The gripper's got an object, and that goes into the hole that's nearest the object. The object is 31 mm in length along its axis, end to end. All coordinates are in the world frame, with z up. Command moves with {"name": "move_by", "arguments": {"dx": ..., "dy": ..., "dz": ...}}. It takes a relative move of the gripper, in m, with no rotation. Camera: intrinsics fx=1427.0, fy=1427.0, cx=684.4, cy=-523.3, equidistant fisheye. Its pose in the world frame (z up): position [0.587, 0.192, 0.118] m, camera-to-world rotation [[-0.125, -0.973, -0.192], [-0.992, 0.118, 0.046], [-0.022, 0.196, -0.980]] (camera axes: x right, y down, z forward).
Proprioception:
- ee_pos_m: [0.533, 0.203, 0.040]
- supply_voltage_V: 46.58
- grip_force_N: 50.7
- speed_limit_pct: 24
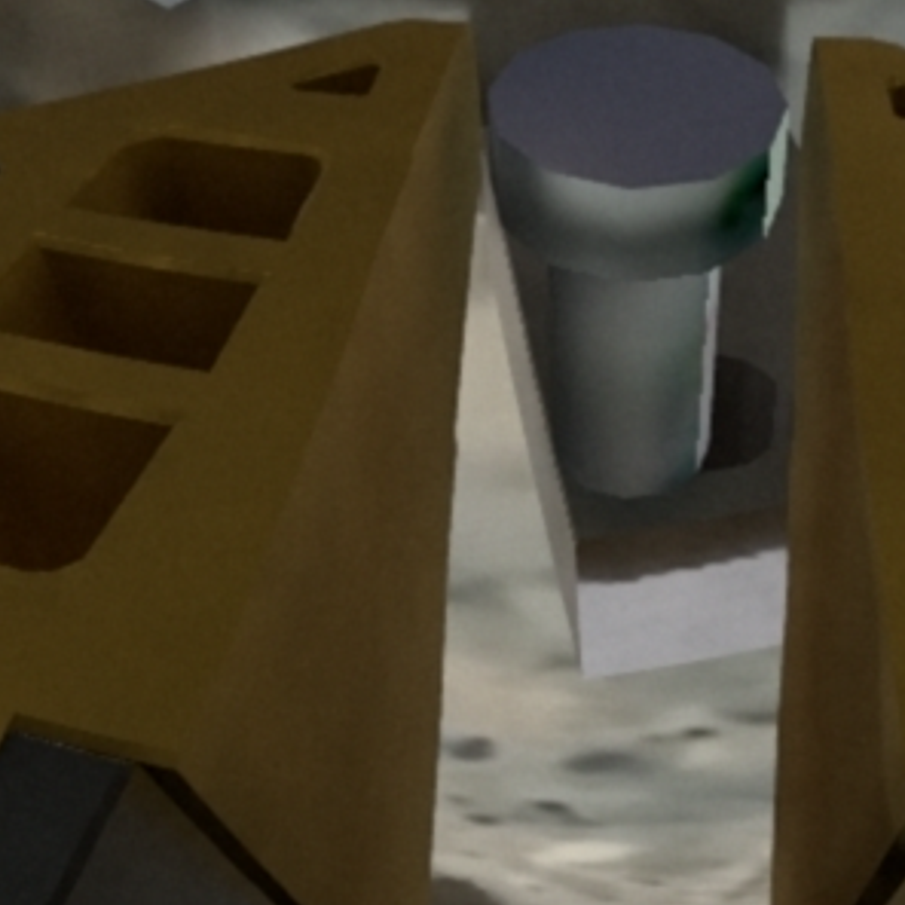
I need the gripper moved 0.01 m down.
{"name": "move_by", "arguments": {"dx": 0.000, "dy": 0.000, "dz": -0.010}}
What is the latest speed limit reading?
24%
